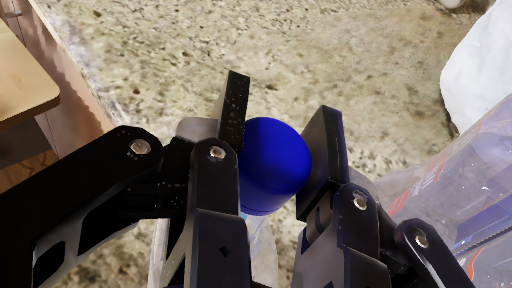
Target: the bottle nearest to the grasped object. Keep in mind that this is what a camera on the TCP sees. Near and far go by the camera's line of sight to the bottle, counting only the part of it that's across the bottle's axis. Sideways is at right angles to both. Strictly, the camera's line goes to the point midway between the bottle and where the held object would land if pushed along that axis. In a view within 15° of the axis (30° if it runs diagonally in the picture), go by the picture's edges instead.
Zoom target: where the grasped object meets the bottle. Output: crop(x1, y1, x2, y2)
crop(150, 130, 290, 270)
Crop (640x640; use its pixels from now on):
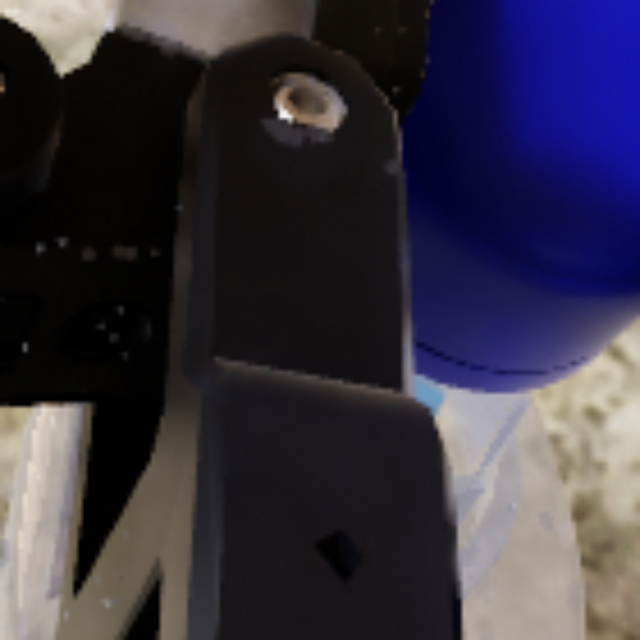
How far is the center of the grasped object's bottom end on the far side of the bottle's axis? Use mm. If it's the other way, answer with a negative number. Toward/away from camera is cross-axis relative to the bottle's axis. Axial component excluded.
2.1
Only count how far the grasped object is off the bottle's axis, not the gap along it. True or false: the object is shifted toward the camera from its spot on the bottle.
False
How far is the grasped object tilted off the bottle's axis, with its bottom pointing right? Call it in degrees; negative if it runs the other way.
-7
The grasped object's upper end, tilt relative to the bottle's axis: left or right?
right
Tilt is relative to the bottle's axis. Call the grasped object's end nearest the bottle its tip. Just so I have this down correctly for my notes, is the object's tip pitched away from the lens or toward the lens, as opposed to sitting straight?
Toward
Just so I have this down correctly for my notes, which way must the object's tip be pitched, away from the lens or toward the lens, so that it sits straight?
Away
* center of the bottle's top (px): x=401, y=381
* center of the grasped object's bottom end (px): x=467, y=221
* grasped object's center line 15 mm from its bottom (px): x=545, y=126
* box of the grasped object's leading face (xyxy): [290, 65, 633, 395]
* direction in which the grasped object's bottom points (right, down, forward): [-0.38, 0.53, 0.76]
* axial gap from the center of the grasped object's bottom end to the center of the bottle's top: 25.6 mm
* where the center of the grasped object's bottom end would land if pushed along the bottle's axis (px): x=400, y=356
